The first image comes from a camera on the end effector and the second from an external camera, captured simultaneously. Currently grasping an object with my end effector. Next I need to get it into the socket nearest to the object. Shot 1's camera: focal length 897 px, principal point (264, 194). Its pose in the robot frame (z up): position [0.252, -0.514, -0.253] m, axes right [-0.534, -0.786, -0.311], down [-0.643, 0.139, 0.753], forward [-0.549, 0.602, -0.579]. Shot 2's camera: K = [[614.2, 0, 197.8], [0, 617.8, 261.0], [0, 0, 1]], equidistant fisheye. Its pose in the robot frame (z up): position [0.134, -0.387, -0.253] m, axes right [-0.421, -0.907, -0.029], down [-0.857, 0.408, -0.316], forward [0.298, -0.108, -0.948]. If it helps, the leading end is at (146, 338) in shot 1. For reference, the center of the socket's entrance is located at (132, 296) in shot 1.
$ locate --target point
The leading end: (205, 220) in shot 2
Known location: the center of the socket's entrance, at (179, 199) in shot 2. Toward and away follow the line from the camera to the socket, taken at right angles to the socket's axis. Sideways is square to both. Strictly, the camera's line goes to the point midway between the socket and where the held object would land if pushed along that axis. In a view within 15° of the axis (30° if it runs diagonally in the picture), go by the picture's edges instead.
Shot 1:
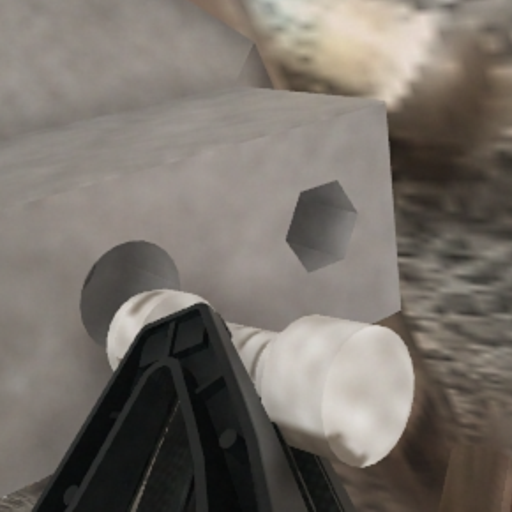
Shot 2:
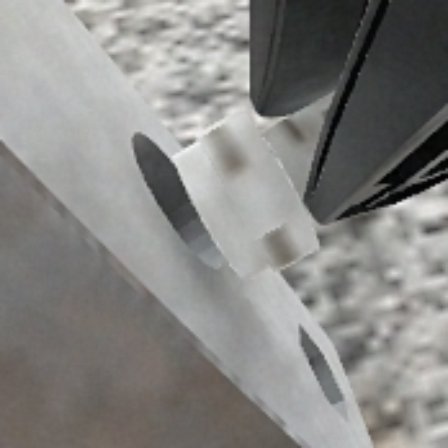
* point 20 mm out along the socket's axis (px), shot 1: (194, 326)
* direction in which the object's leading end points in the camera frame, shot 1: [-0.68, -0.03, 0.73]
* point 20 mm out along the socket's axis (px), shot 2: (313, 115)
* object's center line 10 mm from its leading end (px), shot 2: (280, 178)
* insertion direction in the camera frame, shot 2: [-0.83, 0.50, 0.25]
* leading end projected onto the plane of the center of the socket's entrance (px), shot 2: (185, 233)
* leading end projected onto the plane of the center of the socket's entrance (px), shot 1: (138, 334)

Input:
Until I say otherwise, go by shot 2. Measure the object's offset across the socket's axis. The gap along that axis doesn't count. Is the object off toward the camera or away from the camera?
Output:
toward the camera

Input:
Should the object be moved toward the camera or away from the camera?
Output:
away from the camera

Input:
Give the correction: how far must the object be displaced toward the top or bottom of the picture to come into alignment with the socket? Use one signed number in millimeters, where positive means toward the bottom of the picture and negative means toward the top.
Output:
-4.0 mm

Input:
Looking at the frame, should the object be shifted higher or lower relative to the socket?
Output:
Higher

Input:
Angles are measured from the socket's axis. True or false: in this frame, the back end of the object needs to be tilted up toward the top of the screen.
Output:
True

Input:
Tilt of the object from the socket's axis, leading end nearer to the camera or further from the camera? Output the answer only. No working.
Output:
nearer

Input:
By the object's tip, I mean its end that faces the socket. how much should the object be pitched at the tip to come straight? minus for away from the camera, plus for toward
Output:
-8.0°

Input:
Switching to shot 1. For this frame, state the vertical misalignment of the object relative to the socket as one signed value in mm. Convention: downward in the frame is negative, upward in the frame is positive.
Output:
-5.5 mm

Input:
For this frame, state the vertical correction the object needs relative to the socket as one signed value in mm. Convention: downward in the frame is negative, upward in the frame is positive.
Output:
+5.5 mm
